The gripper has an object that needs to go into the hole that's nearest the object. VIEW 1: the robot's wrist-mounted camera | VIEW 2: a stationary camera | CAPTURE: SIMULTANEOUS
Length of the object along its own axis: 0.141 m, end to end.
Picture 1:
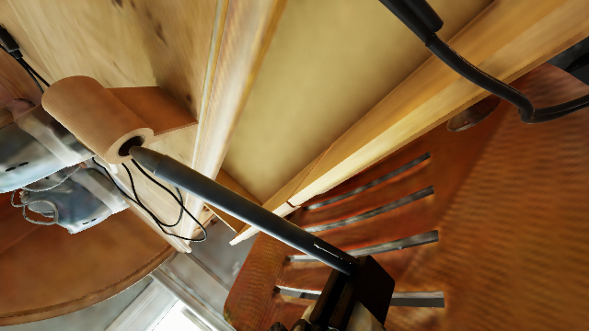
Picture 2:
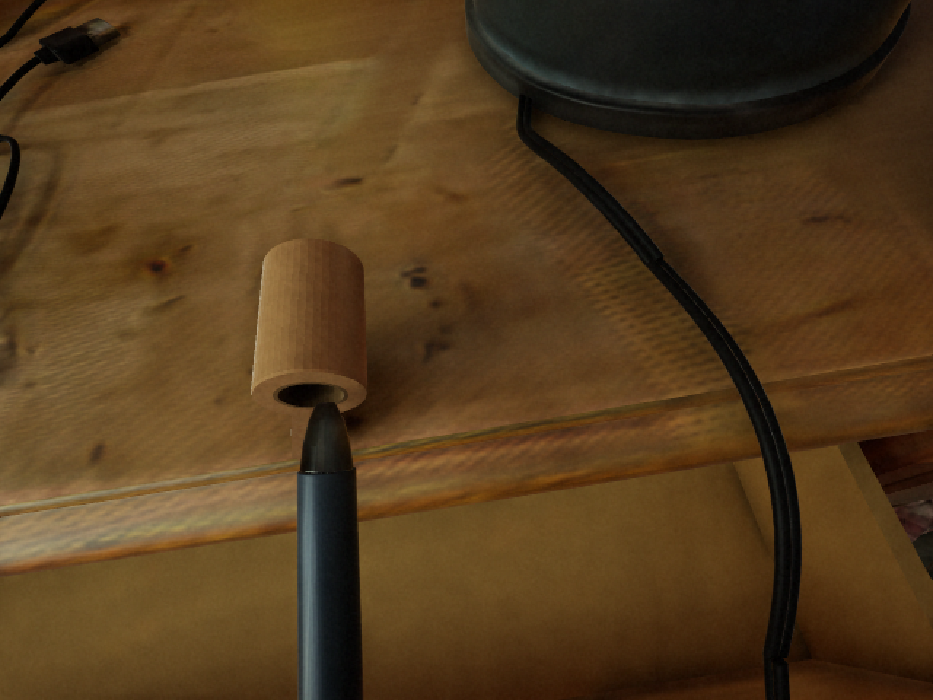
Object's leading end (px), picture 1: (130, 148)
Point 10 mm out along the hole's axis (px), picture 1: (150, 162)
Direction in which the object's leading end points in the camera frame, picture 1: [-0.81, -0.52, -0.26]
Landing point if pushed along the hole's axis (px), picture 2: (326, 389)
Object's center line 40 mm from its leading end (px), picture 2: (329, 642)

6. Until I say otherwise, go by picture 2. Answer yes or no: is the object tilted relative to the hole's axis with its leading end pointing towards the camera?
Yes

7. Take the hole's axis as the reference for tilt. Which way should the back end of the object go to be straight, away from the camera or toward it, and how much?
Toward the camera, 15 degrees.
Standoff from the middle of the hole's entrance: 2.5 mm
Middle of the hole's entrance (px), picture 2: (311, 396)
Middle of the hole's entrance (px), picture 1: (131, 146)

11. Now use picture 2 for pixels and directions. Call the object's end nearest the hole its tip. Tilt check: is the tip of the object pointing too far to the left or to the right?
left

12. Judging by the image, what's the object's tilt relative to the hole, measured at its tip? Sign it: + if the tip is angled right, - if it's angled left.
-2°

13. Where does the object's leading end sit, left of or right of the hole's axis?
Right

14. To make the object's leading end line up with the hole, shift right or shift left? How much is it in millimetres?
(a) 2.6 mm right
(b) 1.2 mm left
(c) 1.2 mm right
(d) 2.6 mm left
d
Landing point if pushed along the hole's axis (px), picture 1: (125, 144)
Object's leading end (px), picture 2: (325, 401)

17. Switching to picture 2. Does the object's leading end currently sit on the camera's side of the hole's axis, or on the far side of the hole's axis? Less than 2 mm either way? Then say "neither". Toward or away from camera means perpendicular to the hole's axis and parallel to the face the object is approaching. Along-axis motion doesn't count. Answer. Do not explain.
Camera's side

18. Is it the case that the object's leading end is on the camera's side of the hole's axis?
Yes
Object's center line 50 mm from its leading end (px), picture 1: (240, 207)

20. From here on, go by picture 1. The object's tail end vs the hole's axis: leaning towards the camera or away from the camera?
Away
